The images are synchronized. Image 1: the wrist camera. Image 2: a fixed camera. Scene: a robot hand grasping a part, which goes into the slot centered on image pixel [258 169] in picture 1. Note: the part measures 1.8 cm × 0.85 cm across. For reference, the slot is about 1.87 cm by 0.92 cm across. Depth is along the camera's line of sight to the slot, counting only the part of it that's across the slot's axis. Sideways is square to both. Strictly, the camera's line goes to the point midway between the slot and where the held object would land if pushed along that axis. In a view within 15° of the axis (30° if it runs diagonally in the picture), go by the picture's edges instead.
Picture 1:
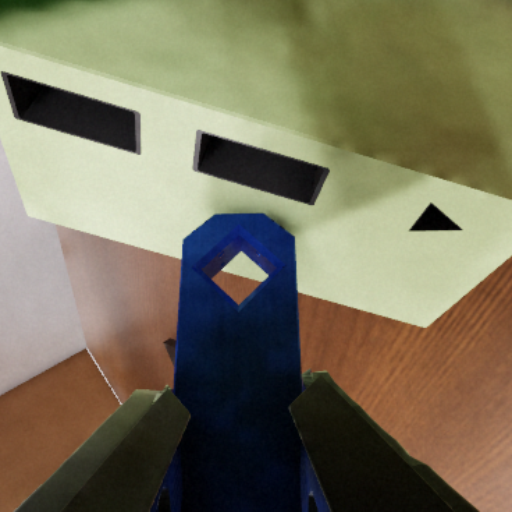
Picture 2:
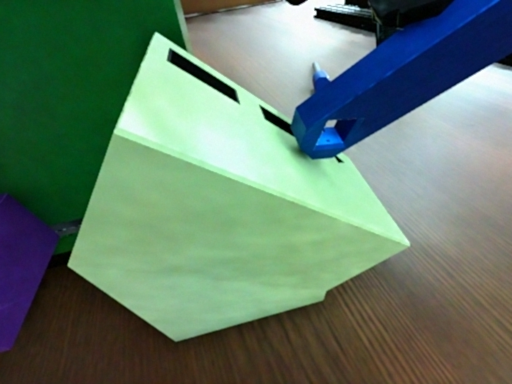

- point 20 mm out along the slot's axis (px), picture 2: (330, 71)
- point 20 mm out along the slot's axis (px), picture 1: (224, 283)
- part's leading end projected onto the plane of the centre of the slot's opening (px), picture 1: (243, 214)
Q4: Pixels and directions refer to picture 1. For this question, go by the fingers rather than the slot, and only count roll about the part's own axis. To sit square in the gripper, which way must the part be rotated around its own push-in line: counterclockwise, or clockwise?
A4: It must be rotated clockwise, by 2 degrees.
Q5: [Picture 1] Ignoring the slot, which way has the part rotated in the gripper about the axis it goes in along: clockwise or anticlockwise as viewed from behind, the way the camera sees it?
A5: anticlockwise
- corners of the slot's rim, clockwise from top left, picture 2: (260, 105), (300, 130), (308, 145), (266, 120)
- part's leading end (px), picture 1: (240, 224)
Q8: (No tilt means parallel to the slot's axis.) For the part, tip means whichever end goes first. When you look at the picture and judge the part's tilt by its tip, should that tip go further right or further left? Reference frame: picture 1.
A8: The tip should go further right.
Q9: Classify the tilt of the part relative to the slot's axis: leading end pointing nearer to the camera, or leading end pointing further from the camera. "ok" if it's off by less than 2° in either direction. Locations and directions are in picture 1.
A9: nearer
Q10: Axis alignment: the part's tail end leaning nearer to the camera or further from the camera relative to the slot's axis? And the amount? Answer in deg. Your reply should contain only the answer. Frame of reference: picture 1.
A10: further, 4°
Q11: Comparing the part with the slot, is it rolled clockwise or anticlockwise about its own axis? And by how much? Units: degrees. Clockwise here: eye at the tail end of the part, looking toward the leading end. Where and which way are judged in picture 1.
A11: anticlockwise, 10°
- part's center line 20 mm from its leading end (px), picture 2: (369, 98)
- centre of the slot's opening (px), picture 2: (285, 125)
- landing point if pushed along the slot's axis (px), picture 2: (295, 149)
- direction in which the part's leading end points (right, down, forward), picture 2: [-0.77, 0.47, 0.42]
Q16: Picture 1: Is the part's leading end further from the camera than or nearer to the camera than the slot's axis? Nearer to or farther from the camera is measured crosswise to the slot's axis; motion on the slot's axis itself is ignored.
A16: further
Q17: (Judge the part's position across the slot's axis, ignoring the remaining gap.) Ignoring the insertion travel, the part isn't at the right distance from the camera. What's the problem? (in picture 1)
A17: It's too far from the camera.
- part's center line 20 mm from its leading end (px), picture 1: (239, 340)
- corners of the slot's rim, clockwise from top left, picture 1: (201, 132), (324, 169), (309, 203), (197, 170)
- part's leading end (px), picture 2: (301, 143)
